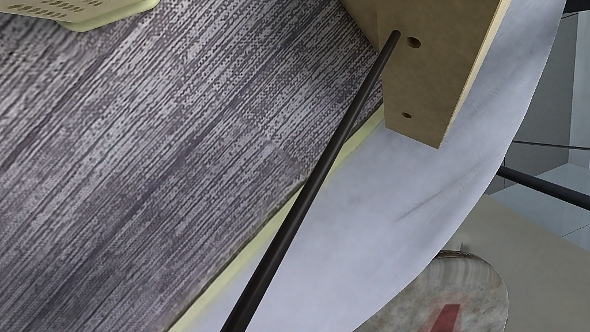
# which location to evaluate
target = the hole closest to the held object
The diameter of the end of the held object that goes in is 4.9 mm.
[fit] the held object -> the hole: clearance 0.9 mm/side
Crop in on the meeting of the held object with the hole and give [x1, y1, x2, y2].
[330, 0, 440, 110]
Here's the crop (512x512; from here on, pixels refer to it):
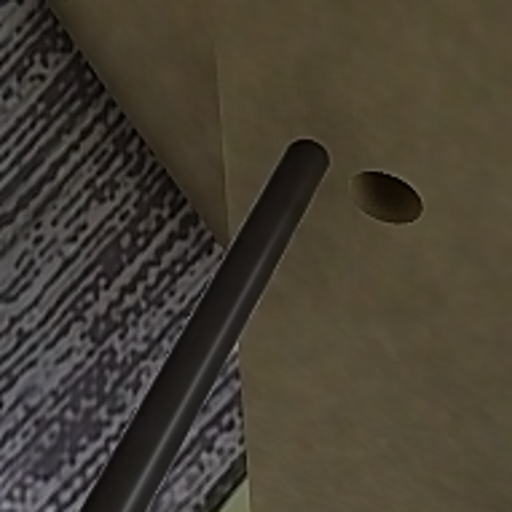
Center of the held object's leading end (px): (312,150)
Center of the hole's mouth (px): (384,198)
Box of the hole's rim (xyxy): [348, 171, 422, 224]
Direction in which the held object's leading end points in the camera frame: [0.49, -0.87, 0.08]
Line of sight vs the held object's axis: 58 deg
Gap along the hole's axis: 4.5 mm
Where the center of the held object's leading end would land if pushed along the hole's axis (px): (338,103)
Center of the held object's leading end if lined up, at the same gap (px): (360,242)

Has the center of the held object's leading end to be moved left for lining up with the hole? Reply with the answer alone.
No

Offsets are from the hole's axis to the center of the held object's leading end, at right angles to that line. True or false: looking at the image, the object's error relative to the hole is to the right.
False

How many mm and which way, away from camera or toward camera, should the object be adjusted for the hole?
8.6 mm away from the camera.

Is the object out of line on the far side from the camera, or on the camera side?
On the camera side, 8.6 mm.
